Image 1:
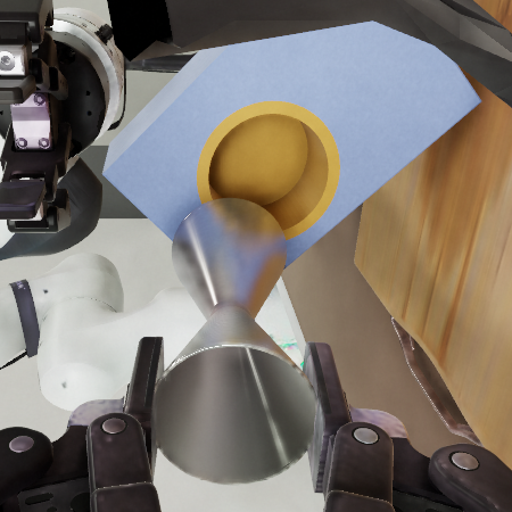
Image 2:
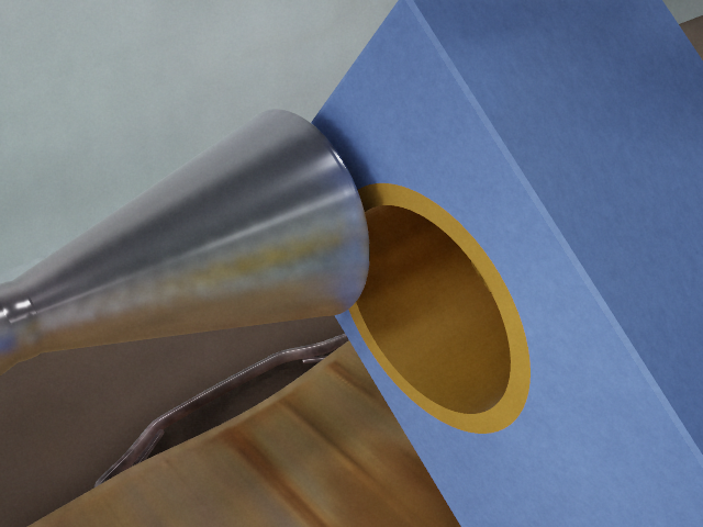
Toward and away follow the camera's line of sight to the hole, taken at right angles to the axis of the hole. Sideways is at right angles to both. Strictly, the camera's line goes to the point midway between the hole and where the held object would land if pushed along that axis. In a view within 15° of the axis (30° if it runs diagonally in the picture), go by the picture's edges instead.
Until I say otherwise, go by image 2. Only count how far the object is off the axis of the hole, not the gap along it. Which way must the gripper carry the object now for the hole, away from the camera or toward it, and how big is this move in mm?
Toward the camera, 14 mm.
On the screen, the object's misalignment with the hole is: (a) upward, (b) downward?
(a) upward
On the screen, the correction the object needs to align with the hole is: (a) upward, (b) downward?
(b) downward
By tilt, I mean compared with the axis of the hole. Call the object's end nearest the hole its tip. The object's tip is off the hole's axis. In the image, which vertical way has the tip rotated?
Down
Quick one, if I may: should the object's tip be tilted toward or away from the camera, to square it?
Toward
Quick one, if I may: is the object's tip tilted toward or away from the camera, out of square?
Away
